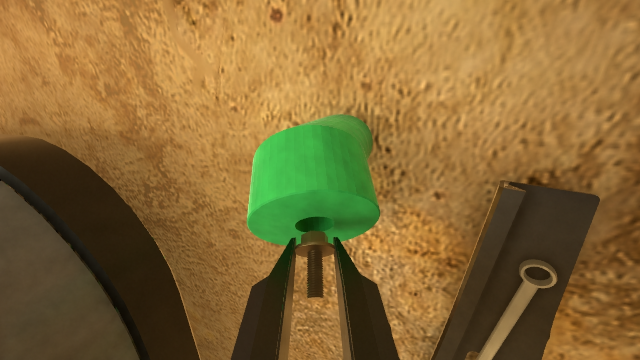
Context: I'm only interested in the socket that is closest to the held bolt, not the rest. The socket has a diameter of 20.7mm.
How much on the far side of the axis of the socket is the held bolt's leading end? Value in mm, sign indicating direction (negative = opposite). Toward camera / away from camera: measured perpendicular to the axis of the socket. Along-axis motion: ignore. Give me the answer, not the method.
-6.1
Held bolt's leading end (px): (314, 235)
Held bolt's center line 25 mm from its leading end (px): (315, 291)
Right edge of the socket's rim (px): (334, 223)

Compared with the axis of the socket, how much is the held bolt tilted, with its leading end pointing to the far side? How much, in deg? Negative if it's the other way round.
1

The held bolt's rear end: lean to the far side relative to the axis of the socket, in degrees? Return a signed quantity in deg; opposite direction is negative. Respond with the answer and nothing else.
-1
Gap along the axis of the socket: 7.8 mm
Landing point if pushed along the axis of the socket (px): (313, 220)
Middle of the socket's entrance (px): (314, 225)

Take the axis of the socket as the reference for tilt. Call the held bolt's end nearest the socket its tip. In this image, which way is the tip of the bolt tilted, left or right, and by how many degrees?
Right, 3 degrees

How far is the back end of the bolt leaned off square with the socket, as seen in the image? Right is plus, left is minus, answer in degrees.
-3°
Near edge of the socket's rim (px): (314, 216)
